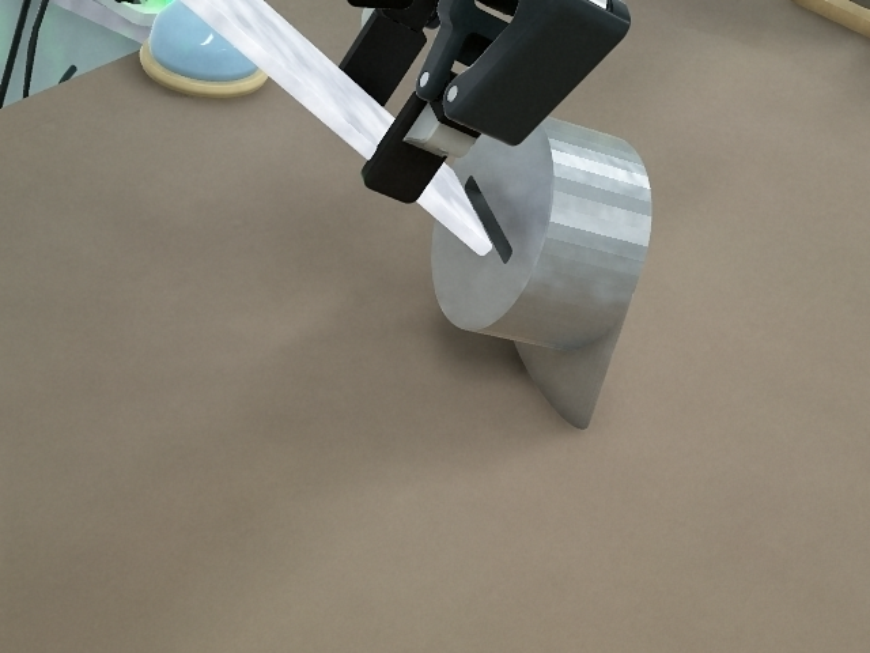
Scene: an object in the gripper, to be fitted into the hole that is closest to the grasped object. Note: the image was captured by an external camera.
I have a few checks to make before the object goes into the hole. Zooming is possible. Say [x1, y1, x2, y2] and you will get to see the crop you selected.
[100, 0, 630, 530]
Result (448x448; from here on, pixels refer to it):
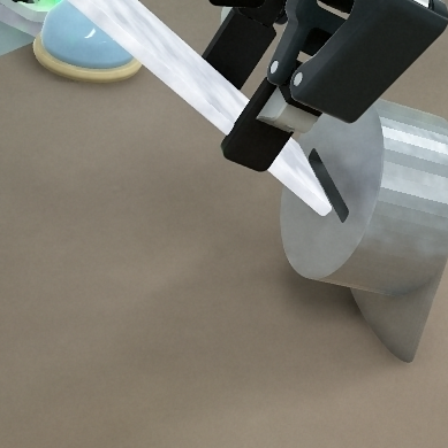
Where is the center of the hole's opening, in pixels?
(327, 184)
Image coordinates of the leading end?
(311, 180)
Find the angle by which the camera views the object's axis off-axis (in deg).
53
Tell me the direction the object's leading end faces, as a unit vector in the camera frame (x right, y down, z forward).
[0.61, 0.48, 0.63]
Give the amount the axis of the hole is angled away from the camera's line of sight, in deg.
61
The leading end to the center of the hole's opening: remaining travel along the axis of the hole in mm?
8.5 mm
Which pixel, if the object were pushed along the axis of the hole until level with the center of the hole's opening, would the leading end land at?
(327, 184)
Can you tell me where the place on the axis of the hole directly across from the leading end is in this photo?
(311, 180)
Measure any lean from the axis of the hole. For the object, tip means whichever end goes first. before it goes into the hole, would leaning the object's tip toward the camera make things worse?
no
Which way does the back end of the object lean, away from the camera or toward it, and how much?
Toward the camera, 12 degrees.
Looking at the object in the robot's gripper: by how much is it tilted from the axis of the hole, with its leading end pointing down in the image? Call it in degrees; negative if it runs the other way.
21
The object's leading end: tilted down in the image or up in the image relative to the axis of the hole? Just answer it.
Down
